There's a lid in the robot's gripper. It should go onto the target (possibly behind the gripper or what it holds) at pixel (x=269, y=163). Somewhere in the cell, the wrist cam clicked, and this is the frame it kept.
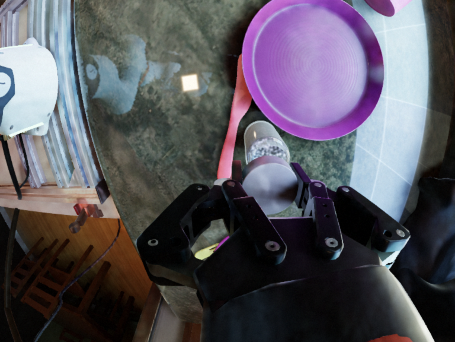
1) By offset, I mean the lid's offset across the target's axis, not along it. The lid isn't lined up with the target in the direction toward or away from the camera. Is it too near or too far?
Too far
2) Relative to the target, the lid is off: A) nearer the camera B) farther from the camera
B
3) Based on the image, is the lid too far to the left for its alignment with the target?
Yes
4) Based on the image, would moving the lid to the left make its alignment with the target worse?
Yes
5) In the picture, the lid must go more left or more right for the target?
More right
